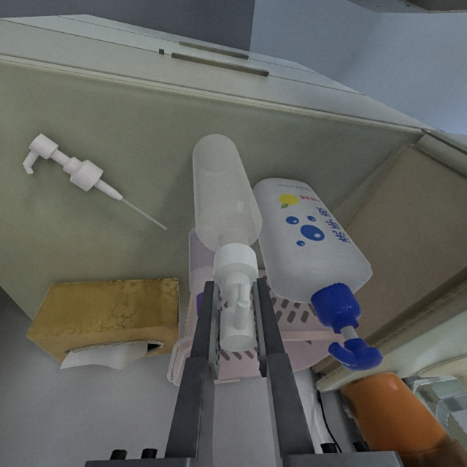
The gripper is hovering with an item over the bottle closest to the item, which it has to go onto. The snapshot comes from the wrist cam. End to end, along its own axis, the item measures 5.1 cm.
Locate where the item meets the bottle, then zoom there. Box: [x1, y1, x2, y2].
[130, 220, 320, 410]
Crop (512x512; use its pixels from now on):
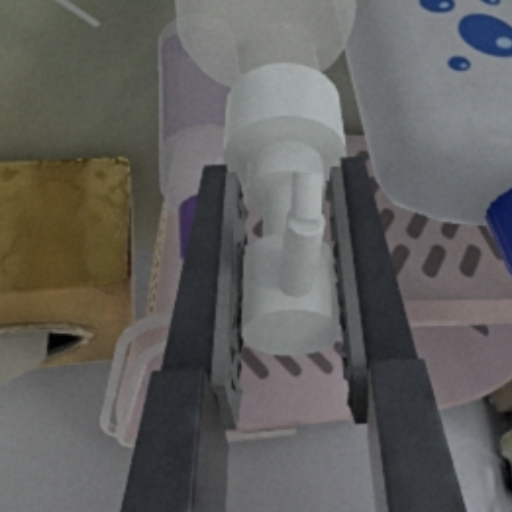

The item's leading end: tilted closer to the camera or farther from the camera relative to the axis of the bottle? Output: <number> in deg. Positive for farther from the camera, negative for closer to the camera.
8.7

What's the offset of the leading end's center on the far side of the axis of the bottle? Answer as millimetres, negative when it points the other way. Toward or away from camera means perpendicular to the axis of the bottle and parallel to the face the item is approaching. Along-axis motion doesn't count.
0

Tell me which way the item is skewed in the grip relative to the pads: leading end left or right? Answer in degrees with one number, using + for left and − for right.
0.7
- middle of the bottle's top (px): x=275, y=56
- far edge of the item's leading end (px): x=289, y=142
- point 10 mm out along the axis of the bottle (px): x=281, y=88
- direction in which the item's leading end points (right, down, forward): [-0.03, -0.60, 0.80]
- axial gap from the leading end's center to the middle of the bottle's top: 14 mm
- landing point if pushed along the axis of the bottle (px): x=273, y=57
